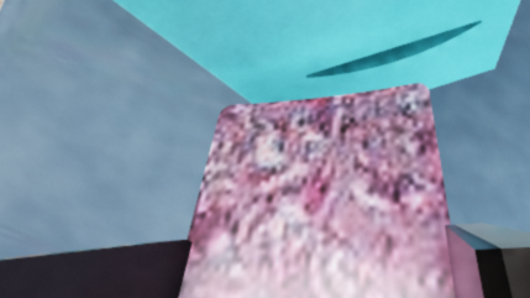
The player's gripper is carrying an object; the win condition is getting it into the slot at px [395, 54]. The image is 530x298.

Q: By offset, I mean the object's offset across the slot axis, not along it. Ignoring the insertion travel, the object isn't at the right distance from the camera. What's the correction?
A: Move it farther from the camera.
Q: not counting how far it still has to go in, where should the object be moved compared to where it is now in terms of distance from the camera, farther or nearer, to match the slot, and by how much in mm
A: farther, 8.8 mm
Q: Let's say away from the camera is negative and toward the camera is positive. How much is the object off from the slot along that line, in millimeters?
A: +8.8 mm
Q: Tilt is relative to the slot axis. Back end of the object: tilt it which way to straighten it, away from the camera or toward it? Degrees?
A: Toward the camera, 6°
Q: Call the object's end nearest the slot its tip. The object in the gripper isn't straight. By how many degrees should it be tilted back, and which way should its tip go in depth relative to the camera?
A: 6°, tip away from the camera
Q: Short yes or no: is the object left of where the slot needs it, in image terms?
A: Yes
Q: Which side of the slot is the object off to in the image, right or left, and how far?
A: Left, 23.8 mm
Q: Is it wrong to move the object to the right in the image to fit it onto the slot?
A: No
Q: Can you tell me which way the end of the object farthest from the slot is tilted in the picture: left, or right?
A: Left
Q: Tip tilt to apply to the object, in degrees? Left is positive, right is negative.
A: +12°
